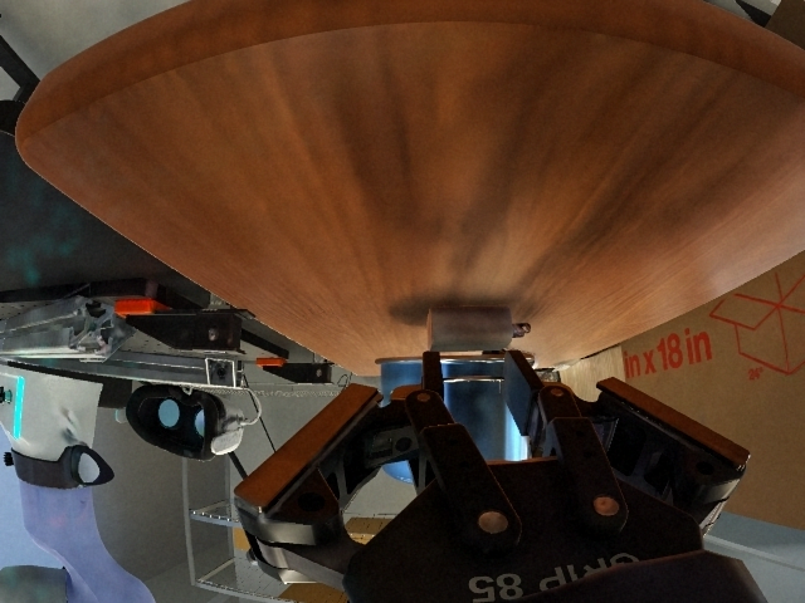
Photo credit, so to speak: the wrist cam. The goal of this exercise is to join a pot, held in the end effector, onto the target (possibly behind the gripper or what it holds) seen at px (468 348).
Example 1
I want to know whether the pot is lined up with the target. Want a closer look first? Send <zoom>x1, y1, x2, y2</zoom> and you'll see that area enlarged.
<zoom>330, 240, 590, 500</zoom>
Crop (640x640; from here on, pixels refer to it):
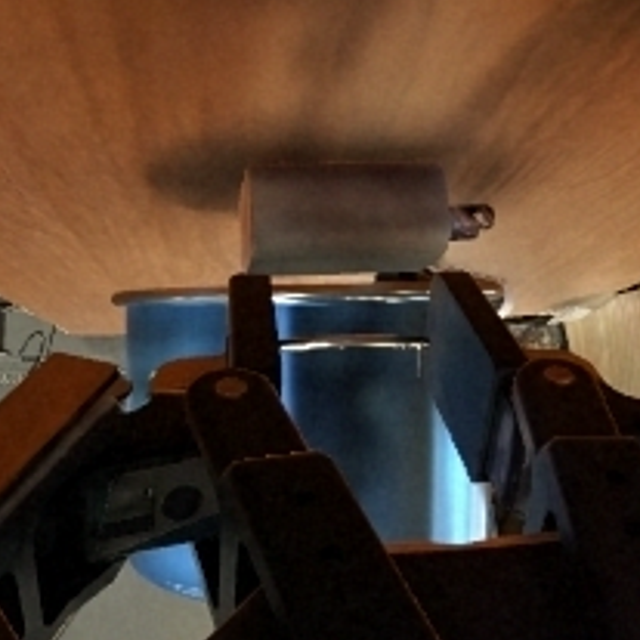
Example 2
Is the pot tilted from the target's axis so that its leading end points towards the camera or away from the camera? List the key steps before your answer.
If it were straight, the pot would be seen about 82° from end-on
It's seen about 88° from end-on
Its rear end leans 88 - 82 = 6° away from the camera, so its leading end points towards the camera
Answer: Towards
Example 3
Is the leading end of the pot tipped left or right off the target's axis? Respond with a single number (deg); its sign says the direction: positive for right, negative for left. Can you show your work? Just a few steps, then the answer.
Leading end at (307, 291)
30 mm back along its center line: (308, 412)
If it were straight, that would be at (312, 412)
The difference has a component of 4.2 px left
At about 4.08 px/mm, that's 4.2 / 4.08 = 1.0 mm
Its rear end leans asin(1.0 / 30) = 2° that way, so its leading end points right
Answer: 2
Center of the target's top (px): (341, 267)
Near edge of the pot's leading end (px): (301, 283)
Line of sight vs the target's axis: 81 degrees
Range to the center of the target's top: 23.2 cm
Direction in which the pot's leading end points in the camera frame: [0.00, -0.98, 0.19]
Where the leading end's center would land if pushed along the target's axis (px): (306, 270)
